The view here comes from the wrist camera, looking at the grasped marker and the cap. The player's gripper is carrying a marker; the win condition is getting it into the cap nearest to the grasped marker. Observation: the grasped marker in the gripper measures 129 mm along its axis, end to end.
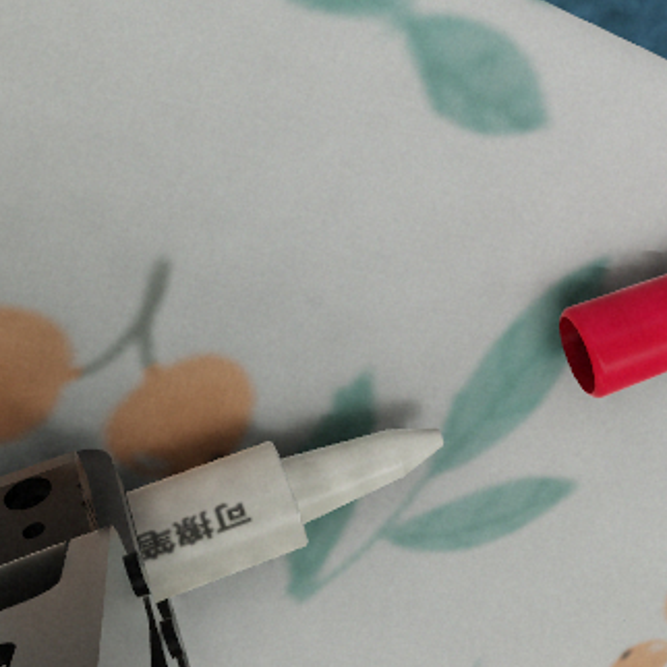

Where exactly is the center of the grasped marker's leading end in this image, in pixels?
[440, 436]
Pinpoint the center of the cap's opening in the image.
[577, 355]
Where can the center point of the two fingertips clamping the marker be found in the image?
[74, 567]
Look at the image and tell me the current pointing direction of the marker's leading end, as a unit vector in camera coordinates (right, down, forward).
[0.92, -0.33, 0.22]
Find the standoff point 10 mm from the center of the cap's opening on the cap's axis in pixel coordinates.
[520, 376]
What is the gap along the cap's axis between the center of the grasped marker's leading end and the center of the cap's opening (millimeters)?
24.5
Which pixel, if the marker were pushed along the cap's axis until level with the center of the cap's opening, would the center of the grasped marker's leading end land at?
[576, 385]
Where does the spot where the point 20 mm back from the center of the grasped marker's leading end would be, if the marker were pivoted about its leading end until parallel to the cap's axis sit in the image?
[325, 479]
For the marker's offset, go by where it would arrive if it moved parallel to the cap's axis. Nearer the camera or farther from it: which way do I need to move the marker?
Nearer the camera.
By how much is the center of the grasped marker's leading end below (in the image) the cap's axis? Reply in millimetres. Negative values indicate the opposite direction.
4.7
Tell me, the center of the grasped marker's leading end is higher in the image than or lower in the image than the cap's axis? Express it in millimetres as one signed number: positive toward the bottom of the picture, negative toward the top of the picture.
4.7
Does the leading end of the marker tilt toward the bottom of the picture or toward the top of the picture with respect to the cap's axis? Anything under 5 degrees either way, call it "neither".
neither
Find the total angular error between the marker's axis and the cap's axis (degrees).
3
